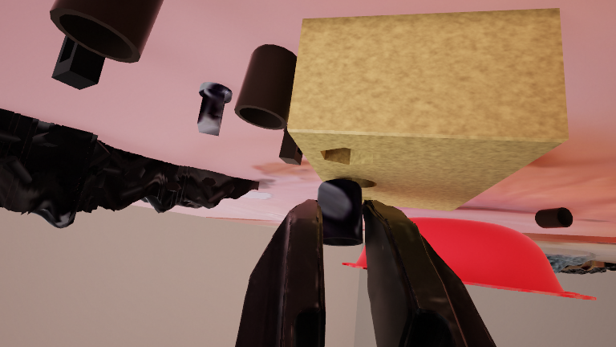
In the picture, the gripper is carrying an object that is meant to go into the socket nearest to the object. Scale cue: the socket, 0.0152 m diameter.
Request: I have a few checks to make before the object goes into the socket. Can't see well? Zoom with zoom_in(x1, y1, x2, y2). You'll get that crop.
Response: zoom_in(280, 140, 410, 270)
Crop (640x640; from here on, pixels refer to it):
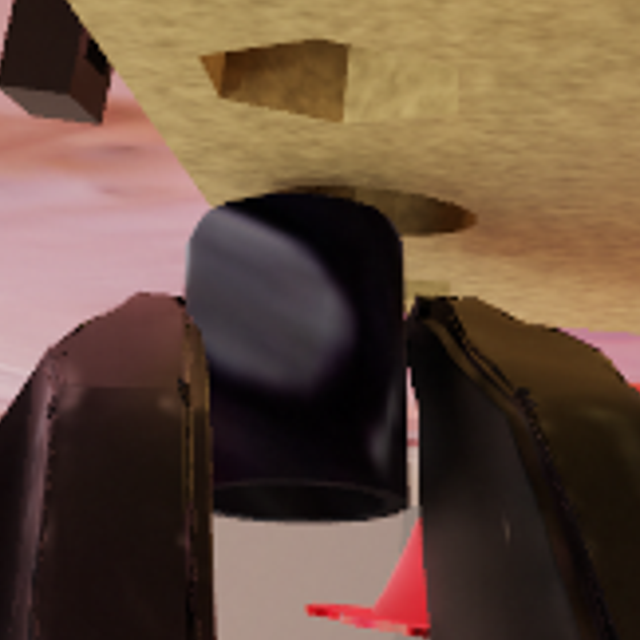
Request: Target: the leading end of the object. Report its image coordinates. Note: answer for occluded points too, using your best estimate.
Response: (294, 208)
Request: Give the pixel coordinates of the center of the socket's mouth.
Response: (367, 212)
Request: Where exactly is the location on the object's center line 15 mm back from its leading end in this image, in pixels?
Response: (293, 425)
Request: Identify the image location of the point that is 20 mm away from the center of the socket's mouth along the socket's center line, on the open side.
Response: (342, 497)
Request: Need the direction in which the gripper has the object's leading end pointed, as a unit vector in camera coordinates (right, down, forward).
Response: [0.04, -0.92, 0.38]
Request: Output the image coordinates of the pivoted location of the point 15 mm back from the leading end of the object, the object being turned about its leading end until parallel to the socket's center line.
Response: (273, 429)
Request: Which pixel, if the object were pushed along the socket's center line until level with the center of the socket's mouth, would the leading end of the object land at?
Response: (296, 190)
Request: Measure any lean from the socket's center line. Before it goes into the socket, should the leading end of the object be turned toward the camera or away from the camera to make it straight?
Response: toward
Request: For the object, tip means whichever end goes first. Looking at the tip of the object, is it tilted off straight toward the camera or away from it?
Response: Away
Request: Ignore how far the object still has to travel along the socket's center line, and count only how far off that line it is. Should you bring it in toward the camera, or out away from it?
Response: Out away from it
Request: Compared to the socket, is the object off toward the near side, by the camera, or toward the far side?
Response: Toward the near side, 4.9 mm.
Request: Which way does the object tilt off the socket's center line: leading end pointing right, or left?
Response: left
